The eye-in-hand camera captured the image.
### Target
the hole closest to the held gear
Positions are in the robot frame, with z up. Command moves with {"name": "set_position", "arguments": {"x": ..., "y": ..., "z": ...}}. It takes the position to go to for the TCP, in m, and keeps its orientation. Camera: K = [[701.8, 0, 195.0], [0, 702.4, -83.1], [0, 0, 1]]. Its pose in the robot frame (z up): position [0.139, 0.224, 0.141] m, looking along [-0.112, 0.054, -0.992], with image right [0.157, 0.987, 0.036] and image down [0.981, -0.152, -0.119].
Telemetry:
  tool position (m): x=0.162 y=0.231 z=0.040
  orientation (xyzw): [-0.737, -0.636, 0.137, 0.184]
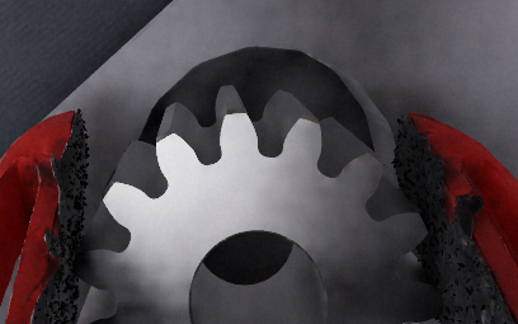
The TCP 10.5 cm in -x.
{"name": "set_position", "arguments": {"x": 0.057, "y": 0.231, "z": 0.040}}
